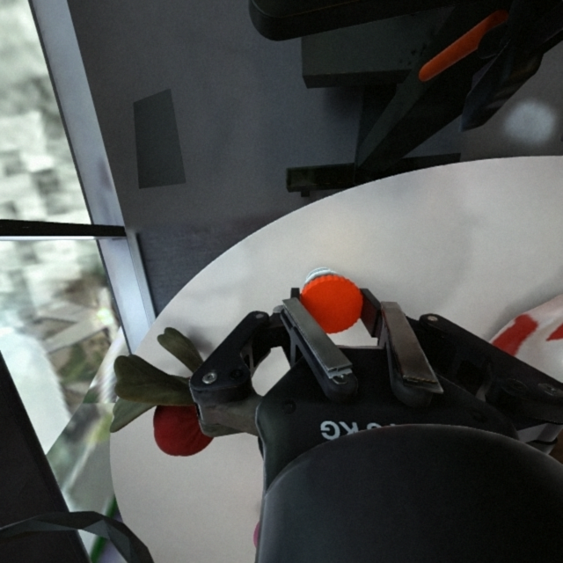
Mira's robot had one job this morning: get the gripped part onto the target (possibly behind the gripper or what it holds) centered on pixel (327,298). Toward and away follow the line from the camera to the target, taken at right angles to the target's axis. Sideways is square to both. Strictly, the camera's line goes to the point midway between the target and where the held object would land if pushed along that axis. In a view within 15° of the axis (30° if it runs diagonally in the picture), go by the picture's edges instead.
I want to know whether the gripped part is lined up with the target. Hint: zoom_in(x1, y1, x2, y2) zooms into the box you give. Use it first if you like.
zoom_in(280, 250, 400, 370)
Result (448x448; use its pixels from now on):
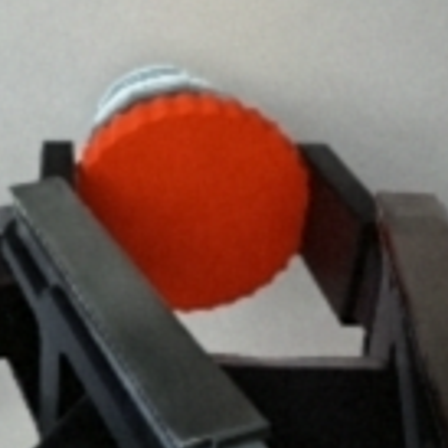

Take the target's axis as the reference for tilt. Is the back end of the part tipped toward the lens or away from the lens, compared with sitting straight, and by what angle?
Away from the lens, 13°

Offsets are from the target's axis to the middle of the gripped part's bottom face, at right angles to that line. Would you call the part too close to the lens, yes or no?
No

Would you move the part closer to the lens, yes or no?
Yes

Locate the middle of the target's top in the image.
(177, 181)

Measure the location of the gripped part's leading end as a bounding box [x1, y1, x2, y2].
[66, 92, 304, 293]

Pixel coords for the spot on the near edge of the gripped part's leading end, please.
(147, 98)

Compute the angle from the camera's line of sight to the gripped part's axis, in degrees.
33

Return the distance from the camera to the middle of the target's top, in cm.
17.6 cm

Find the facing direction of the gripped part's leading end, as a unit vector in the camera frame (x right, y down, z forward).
[0.05, -0.42, 0.90]

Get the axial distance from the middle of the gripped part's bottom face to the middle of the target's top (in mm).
6.7

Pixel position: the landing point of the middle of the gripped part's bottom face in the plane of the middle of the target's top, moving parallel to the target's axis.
(180, 190)

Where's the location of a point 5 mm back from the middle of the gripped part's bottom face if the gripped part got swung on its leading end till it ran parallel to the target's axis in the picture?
(186, 207)
